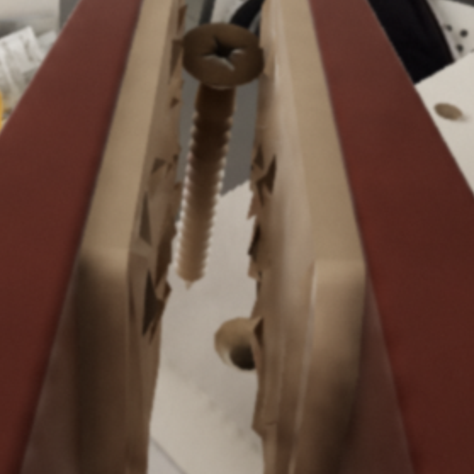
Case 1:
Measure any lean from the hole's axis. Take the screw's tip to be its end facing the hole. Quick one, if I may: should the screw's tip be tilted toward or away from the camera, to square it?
Toward
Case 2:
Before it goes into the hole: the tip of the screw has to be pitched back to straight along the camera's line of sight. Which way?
Toward the lens
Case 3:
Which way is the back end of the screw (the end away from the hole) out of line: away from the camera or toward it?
Toward it
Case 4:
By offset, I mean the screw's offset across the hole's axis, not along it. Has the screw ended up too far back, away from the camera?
Yes
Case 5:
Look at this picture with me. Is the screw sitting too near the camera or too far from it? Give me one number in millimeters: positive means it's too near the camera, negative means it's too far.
-2.4 mm
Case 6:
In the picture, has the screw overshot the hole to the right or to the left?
It has overshot to the left.
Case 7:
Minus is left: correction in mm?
7.8 mm
